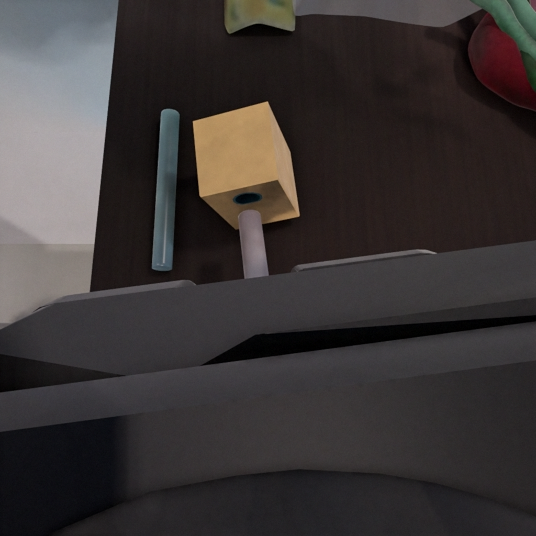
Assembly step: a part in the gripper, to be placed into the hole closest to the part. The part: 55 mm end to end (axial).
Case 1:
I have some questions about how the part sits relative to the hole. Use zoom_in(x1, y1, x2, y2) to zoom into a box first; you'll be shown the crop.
zoom_in(180, 180, 320, 320)
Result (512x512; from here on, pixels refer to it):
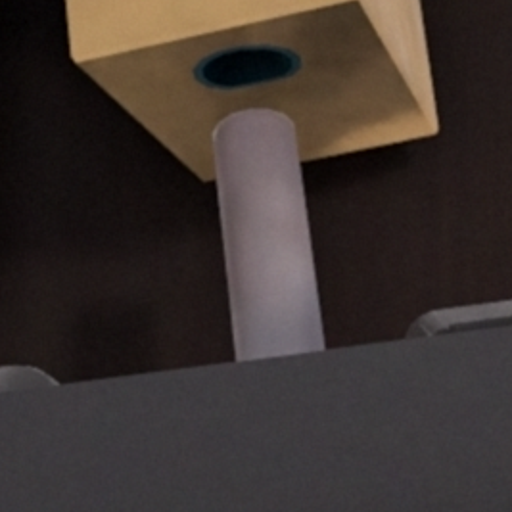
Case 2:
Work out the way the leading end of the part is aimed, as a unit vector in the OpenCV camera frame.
[-0.12, -0.87, 0.48]
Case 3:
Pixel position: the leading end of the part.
[253, 133]
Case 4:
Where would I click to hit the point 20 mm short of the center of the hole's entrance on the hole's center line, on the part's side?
[271, 271]
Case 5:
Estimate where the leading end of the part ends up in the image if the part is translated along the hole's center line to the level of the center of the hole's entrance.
[245, 61]
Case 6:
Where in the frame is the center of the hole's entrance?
[247, 68]
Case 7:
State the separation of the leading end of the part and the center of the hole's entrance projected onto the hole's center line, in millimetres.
7.2
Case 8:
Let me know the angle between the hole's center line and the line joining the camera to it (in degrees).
67
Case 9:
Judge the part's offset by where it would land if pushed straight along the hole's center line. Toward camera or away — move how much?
1.6 mm away from the camera.
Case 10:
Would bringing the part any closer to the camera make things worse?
Yes
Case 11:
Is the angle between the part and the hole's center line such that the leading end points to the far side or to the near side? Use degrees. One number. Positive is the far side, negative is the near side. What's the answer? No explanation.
14
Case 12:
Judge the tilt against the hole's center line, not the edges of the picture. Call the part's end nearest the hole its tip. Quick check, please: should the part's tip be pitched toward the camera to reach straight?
Yes
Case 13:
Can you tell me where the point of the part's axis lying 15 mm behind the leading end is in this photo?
[270, 272]
